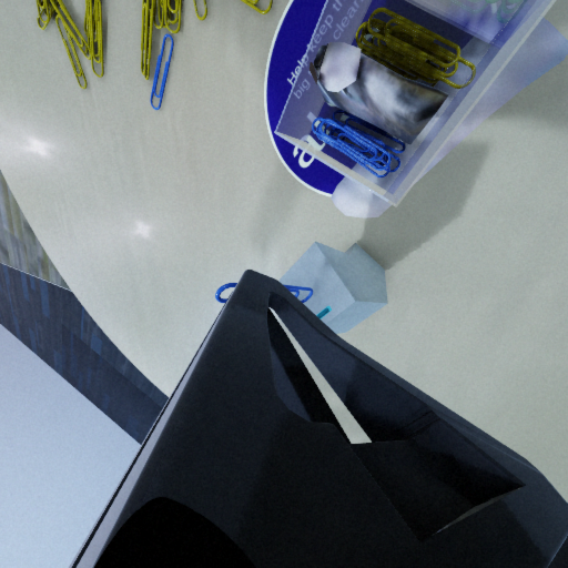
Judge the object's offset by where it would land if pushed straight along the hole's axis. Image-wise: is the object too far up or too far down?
Too far up

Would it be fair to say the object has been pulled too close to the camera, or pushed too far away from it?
pushed

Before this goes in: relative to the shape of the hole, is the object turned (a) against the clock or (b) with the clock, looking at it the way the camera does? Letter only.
a

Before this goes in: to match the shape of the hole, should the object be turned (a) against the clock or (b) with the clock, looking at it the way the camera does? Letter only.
b

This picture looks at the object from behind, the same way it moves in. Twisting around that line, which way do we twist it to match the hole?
Clockwise.
